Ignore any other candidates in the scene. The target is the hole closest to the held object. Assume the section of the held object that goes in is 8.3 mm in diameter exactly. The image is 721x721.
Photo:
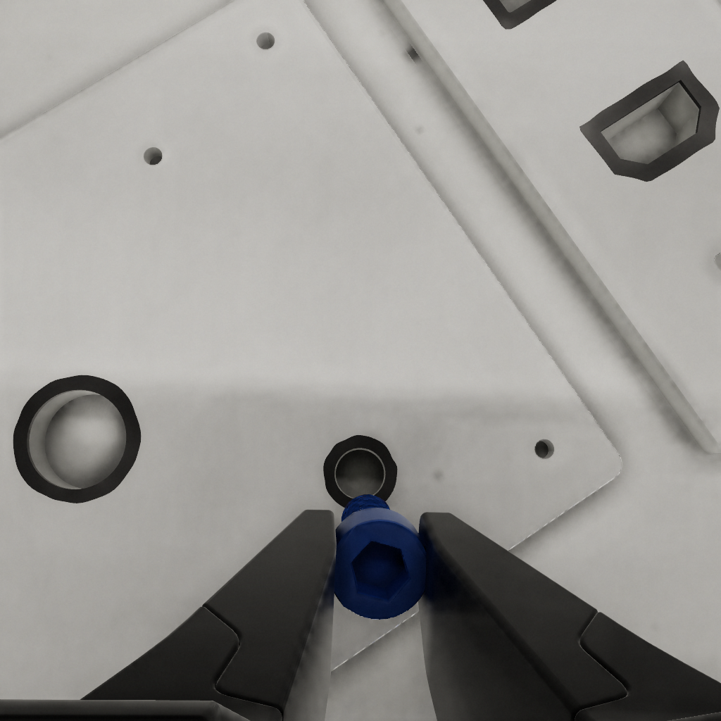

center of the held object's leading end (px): [366, 518]
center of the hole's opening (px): [360, 473]
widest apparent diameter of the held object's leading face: 52 px
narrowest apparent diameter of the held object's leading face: 50 px
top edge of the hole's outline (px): [360, 447]
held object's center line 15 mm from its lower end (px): [373, 542]
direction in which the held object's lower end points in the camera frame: [-0.06, -0.03, 1.00]
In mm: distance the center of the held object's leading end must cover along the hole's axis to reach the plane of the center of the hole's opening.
Hard to tell when looking along the axis: about 0 to 11 mm. A look from the side would settle it.
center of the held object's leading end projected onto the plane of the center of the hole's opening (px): [366, 516]
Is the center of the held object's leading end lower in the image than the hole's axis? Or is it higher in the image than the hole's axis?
lower
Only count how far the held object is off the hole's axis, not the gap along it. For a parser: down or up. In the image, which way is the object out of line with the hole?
down
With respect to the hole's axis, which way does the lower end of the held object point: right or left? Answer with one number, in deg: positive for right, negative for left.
-3
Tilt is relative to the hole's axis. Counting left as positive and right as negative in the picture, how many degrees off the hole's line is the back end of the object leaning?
-3°
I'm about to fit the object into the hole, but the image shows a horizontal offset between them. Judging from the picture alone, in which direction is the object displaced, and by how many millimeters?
Right, 1 mm.
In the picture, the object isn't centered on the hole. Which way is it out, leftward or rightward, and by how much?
Rightward, 1 mm
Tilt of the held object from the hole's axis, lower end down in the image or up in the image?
up
